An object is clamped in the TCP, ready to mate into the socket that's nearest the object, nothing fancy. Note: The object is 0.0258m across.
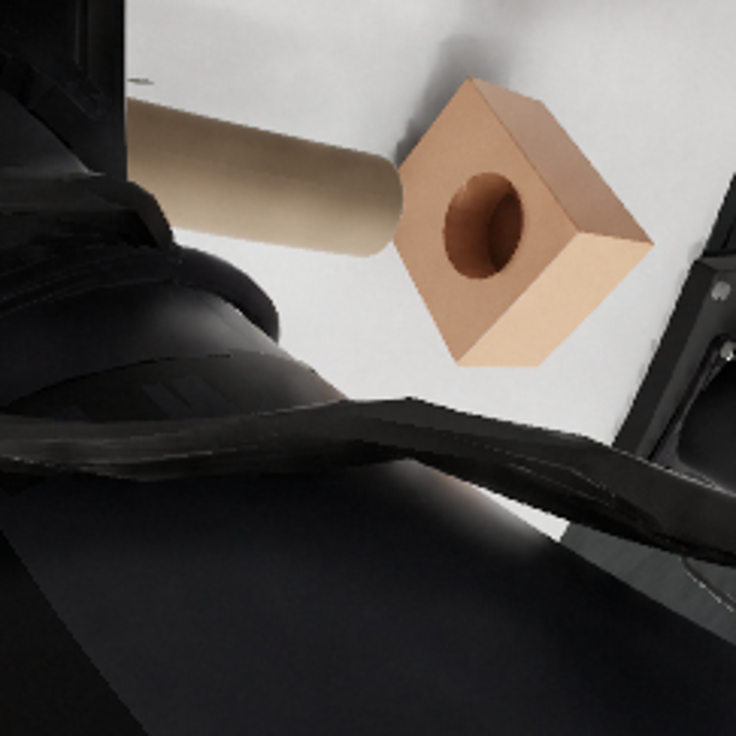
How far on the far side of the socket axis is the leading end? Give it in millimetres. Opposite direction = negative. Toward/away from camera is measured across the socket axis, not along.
+3.5

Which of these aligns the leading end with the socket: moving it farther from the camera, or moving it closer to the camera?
Closer

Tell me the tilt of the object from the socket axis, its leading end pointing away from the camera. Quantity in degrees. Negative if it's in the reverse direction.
-5

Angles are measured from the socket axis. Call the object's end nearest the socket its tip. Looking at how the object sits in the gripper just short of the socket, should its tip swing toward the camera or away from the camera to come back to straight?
Its tip should swing 5° away from the camera.

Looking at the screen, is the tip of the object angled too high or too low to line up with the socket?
Too high

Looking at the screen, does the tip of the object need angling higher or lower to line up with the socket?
Lower

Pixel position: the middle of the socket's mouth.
(481, 225)

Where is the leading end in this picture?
(377, 207)

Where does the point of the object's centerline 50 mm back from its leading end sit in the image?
(188, 172)

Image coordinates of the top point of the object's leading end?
(386, 157)

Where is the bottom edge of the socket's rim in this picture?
(470, 279)

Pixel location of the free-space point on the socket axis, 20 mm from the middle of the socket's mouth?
(427, 215)

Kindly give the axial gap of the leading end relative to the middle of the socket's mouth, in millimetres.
33.3 mm

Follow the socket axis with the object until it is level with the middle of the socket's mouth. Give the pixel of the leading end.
(472, 226)

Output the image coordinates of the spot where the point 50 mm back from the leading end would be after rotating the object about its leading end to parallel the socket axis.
(198, 167)

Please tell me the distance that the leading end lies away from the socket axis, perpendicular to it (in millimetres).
3.5 mm
